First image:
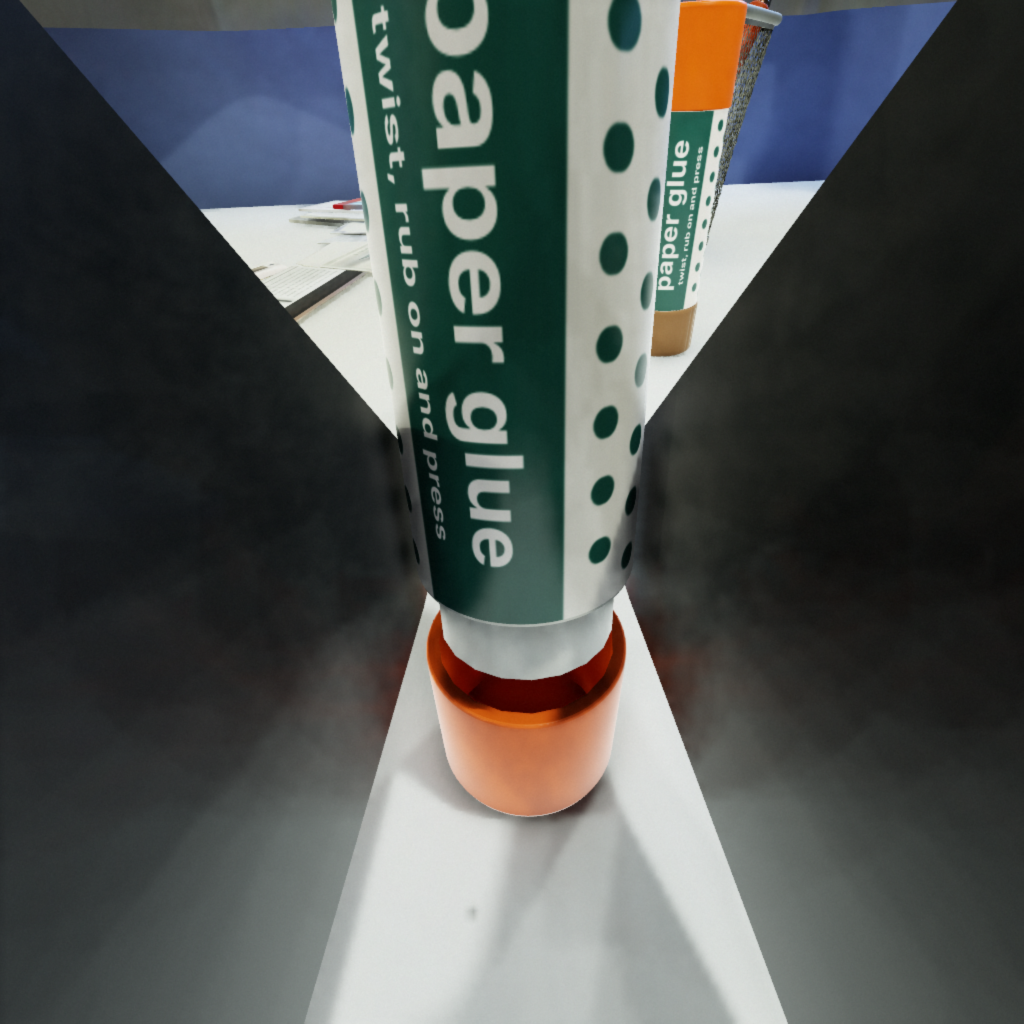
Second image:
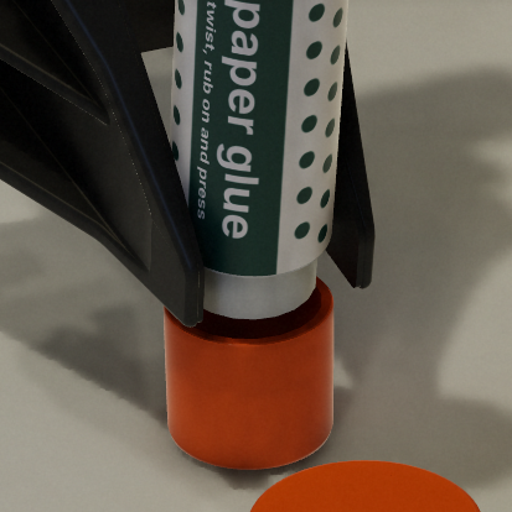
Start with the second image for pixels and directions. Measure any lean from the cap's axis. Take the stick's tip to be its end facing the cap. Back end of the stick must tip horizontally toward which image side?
Left

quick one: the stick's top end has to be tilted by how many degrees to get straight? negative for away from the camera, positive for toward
-7°
